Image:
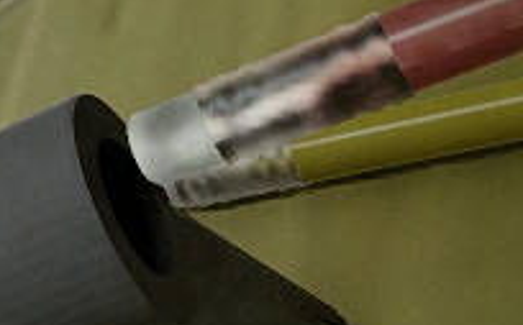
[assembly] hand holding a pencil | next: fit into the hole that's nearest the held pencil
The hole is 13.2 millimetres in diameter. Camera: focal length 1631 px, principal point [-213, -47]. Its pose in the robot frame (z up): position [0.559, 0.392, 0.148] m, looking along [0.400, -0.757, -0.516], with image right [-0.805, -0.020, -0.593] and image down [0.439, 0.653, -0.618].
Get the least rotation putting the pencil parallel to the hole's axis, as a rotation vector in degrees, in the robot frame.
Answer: [0, 4, 0]

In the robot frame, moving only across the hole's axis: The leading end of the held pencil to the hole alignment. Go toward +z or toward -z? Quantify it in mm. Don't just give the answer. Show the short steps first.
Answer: Move toward the bottom of the picture ≈ 4.1 mm, along [0.00, 0.74, -0.68]
Move further from the camera ≈ 1.2 mm, along [0.00, -0.68, -0.74]
z: 4.1 × -0.68 + 1.2 × -0.74 = -3.7 mm
Final answer: 3.7 mm -z

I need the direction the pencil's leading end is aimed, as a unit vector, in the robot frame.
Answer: [1.00, 0.00, 0.07]

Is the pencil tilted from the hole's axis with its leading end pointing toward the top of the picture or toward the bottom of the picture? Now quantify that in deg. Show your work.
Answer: Leading end at [139, 153]
30 mm back along its center line: [483, 20]
If it were straight, that would be at [475, 7]
The difference has a component of 15.8 px toward the bottom of the picture
At about 12.76 px/mm, that's 15.8 / 12.76 = 1.2 mm
Its rear end leans asin(1.2 / 30) = 2° that way, so its leading end points toward the top of the picture
Final answer: 2° up

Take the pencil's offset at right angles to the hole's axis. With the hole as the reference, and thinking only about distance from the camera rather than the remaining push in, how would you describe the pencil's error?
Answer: Closer to the camera than the target

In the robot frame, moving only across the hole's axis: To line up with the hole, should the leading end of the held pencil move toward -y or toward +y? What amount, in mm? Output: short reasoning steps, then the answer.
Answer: Move toward the bottom of the picture ≈ 4.1 mm, along [0.00, 0.74, -0.68]
Move further from the camera ≈ 1.2 mm, along [0.00, -0.68, -0.74]
y: 4.1 × 0.74 + 1.2 × -0.68 = 2.2 mm
Final answer: 2.2 mm +y

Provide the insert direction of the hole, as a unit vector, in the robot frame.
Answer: [1.00, 0.00, 0.00]

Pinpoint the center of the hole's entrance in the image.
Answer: [136, 206]

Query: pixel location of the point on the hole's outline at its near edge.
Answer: [115, 216]

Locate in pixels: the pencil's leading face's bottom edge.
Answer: [155, 189]

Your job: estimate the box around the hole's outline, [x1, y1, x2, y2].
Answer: [97, 136, 173, 279]

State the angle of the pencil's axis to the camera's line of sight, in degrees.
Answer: 77

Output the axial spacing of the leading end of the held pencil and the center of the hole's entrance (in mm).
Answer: 2.7

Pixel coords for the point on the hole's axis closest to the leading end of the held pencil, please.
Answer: [163, 195]

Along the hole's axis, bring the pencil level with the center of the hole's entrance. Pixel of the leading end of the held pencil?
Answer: [112, 165]
